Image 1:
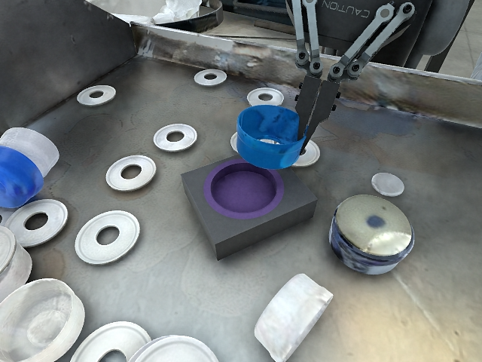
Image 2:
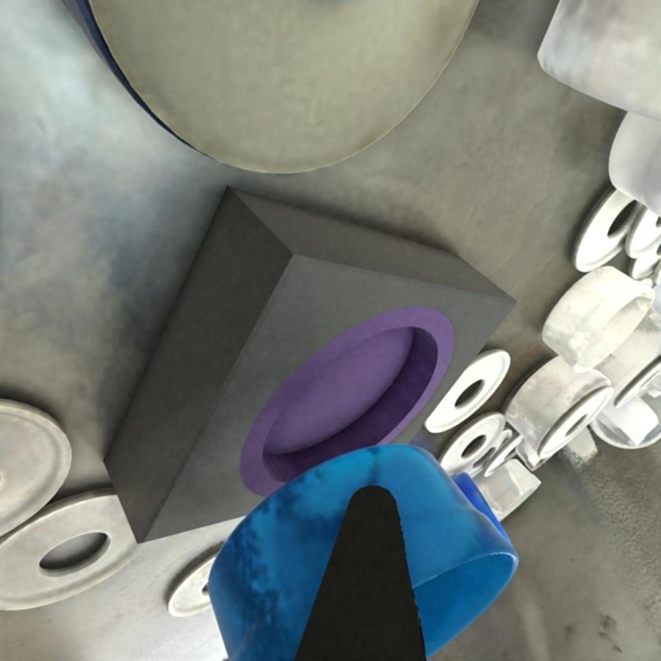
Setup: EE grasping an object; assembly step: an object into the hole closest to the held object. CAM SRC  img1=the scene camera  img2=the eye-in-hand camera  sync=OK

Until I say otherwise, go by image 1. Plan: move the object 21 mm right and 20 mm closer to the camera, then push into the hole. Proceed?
Not yet. That move goes the wrong way. Tilt the object's tail end 6 degrees left and 4 degrees closer to the camera, pivoting on its leading end. Shift the object 21 mm left and 20 mm closer to the camera. Then guide it straight in.
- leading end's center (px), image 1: [267, 149]
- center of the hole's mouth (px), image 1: [243, 185]
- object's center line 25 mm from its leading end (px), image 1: [272, 126]
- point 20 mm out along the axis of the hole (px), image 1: [243, 170]
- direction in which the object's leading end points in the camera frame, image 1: [-0.09, 0.72, 0.69]
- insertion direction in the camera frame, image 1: [0.02, 0.68, 0.74]
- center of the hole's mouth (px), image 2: [356, 410]
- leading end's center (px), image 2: [327, 524]
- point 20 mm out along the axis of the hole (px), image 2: [399, 463]
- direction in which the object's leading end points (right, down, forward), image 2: [-0.46, -0.61, 0.64]
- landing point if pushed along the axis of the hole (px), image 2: [269, 438]
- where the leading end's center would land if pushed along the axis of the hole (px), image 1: [266, 170]
